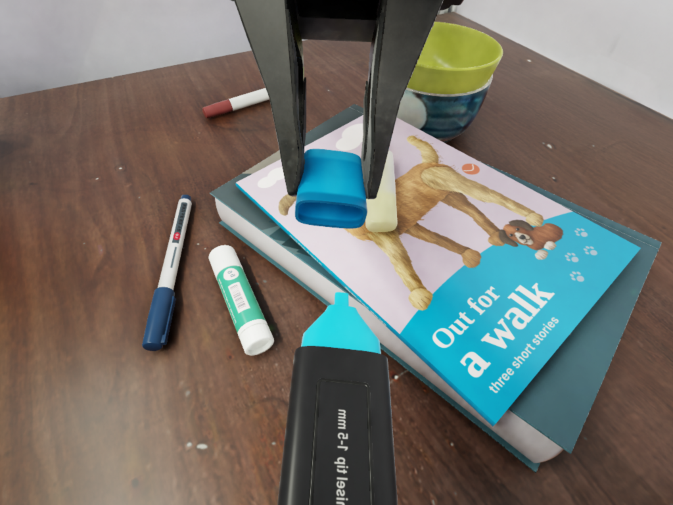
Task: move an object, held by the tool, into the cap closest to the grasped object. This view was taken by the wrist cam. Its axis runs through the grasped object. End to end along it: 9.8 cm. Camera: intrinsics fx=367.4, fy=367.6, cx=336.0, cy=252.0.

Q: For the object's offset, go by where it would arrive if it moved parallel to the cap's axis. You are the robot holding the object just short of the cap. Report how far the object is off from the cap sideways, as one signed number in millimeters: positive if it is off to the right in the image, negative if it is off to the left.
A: +4.2 mm
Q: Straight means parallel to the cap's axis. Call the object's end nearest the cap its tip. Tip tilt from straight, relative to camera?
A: 7° away from the camera.
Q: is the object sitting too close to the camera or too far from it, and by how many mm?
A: too far from the camera, 7.7 mm
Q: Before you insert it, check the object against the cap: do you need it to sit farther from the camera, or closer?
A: Closer
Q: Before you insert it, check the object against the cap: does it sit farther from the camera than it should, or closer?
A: Farther
